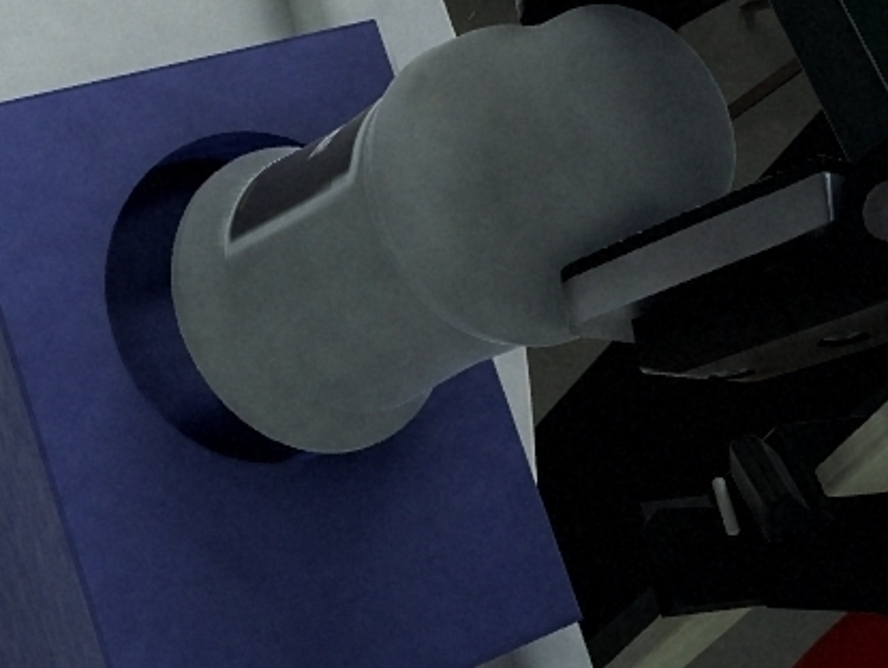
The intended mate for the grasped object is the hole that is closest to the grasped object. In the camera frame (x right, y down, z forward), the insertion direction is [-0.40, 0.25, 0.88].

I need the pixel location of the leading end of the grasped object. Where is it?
[305, 300]

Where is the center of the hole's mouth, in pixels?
[264, 293]

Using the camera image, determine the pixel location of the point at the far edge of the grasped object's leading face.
[413, 253]

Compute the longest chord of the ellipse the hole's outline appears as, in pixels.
337

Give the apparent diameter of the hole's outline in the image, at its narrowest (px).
298

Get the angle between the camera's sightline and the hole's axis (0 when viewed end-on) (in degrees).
27

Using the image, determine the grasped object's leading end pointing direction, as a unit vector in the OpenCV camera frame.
[-0.50, 0.34, 0.80]

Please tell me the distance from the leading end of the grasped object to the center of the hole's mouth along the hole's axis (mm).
9.6

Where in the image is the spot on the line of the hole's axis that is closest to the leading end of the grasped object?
[292, 280]

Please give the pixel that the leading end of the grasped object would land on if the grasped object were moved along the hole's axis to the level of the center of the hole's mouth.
[276, 312]

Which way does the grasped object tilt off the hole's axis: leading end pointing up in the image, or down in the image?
Down

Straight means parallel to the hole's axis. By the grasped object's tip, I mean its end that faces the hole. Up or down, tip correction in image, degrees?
Up 3°

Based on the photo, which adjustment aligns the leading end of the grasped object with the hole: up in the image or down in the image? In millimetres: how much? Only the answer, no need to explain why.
3.3 mm up

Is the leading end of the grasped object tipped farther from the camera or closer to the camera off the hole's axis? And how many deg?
9 degrees closer

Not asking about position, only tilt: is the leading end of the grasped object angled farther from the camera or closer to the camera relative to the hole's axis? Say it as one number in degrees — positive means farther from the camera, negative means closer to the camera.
-9
